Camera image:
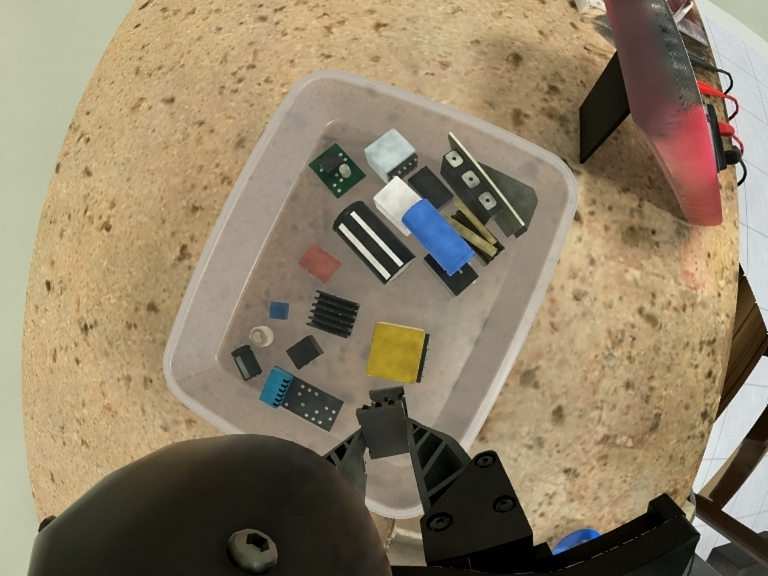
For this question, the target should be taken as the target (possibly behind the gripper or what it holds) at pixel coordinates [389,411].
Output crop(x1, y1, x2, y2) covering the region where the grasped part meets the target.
crop(310, 380, 450, 520)
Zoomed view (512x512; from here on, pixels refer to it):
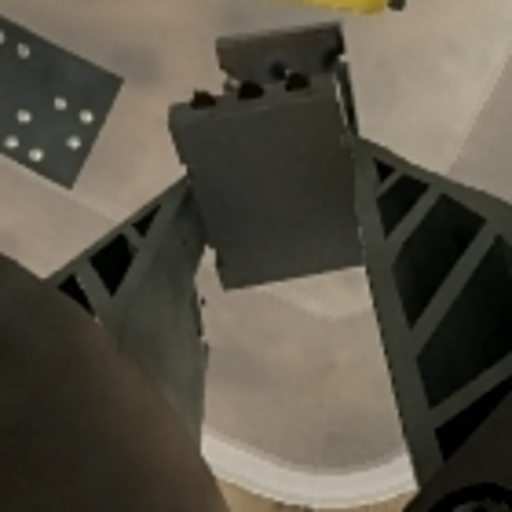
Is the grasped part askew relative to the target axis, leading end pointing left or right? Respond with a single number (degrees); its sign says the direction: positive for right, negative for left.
-8
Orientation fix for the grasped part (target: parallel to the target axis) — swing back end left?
Yes
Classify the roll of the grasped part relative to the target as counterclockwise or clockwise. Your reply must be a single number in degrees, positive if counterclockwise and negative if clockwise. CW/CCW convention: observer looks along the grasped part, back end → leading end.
4
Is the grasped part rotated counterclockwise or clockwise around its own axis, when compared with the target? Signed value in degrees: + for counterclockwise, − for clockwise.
4
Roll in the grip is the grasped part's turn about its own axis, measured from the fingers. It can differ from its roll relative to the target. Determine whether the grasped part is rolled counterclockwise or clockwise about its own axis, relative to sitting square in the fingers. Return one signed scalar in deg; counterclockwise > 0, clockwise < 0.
-2
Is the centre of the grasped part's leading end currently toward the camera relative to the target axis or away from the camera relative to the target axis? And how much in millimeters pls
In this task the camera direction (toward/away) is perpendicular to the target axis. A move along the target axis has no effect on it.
Toward, 5 mm
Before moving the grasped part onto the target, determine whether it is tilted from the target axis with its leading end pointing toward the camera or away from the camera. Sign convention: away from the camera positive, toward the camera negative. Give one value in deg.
-14
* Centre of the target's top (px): (290, 114)
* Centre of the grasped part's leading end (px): (277, 174)
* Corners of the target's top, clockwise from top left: (213, 42), (342, 24), (367, 183), (240, 199)
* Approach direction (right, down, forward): [0.08, 0.06, 0.99]
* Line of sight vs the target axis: 16 degrees
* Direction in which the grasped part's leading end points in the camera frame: [0.00, -0.21, 0.98]
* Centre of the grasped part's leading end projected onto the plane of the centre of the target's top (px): (300, 82)
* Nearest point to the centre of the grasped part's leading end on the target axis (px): (264, 214)
